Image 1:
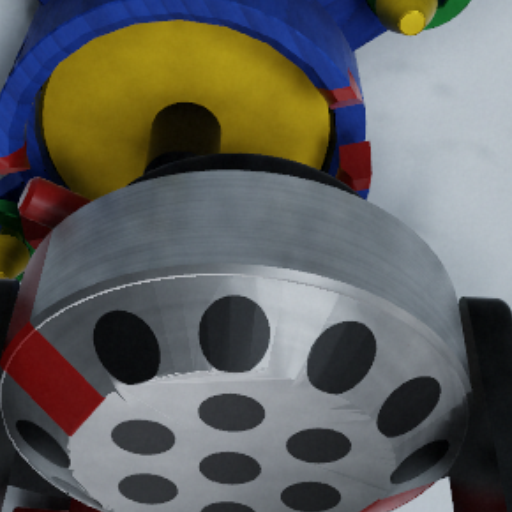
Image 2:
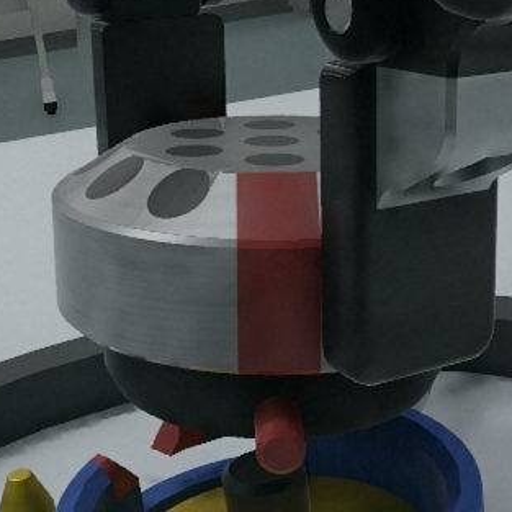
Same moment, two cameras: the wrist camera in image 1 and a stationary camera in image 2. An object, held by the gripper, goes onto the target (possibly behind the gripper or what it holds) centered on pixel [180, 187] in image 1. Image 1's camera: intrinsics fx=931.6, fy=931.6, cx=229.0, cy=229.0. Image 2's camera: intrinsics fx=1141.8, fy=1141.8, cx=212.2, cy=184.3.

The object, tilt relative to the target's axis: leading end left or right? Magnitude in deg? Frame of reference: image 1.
right, 1°
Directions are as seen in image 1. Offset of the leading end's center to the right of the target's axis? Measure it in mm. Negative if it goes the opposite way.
10
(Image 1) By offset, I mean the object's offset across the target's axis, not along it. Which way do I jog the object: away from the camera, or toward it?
toward
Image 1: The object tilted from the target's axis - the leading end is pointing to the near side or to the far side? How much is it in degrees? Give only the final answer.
near side, 7°
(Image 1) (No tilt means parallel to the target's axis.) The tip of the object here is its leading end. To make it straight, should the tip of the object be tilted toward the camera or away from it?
The tip should be tilted 7° away from the camera.
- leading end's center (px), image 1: [240, 267]
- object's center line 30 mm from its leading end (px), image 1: [231, 434]
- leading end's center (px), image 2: [272, 370]
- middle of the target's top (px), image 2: [262, 465]
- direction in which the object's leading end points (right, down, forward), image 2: [0.02, 0.97, 0.23]
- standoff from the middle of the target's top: 8 mm
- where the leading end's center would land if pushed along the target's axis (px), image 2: [279, 420]
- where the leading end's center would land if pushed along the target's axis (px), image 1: [240, 234]
